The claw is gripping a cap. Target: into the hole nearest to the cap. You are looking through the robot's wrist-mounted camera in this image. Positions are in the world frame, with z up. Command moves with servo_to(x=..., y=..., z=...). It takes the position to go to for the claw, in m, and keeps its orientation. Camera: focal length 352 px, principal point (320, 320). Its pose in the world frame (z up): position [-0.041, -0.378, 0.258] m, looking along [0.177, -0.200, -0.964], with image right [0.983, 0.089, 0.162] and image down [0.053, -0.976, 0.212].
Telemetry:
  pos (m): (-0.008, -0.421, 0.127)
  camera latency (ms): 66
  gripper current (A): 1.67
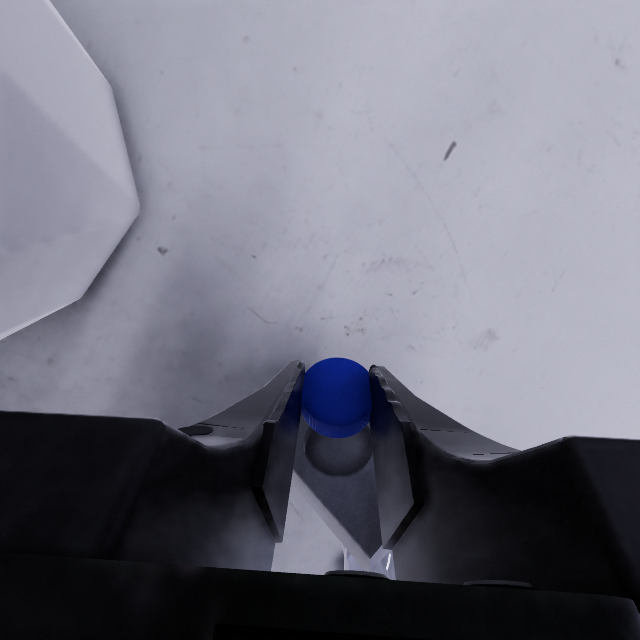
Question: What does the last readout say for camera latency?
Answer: 66 ms
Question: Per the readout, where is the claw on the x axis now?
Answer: -0.008
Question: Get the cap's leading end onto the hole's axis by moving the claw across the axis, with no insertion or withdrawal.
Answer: servo_to(x=-0.009, y=-0.421, z=0.127)
